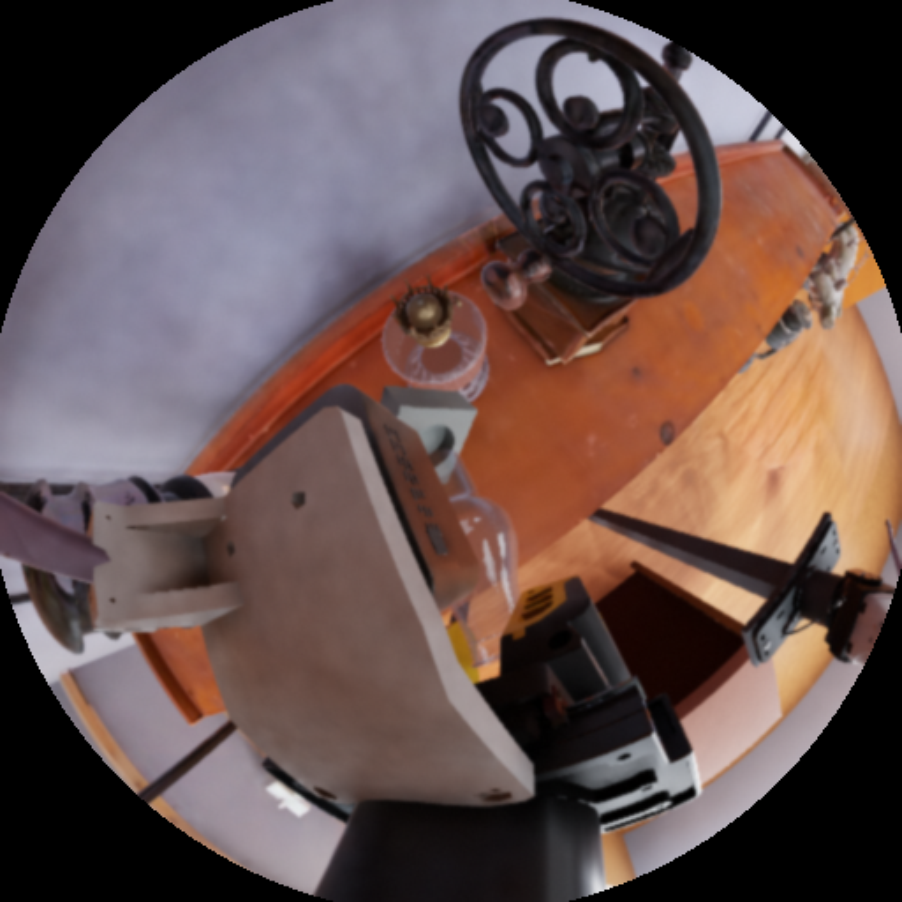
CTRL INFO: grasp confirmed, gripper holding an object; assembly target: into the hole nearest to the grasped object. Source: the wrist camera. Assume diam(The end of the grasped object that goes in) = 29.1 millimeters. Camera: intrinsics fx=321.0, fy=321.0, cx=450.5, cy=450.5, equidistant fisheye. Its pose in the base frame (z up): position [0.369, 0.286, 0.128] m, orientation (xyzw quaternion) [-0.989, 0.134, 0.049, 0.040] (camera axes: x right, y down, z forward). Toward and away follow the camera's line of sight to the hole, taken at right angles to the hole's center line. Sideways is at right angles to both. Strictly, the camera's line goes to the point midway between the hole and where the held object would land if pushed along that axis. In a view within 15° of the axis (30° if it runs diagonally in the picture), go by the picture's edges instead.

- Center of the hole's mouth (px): (429, 449)
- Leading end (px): (436, 464)
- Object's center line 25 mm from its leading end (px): (450, 502)
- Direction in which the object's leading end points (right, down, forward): [-0.30, -0.76, 0.58]
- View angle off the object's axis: 56°
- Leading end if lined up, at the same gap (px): (440, 462)
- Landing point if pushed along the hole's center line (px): (426, 451)
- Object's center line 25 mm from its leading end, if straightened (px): (460, 494)
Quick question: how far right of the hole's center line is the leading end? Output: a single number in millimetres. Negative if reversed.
-2
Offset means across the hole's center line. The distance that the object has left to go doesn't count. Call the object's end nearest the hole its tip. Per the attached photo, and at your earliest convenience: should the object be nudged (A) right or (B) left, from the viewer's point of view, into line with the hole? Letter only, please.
A
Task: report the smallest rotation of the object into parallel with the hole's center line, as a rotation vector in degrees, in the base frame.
[-6, 6, 13]
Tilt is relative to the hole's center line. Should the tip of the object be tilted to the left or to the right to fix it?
The tip should be tilted to the left.
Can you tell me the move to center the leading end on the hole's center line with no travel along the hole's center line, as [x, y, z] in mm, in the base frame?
[2.0, 0.6, -0.5]
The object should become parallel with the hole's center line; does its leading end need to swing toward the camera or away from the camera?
Away
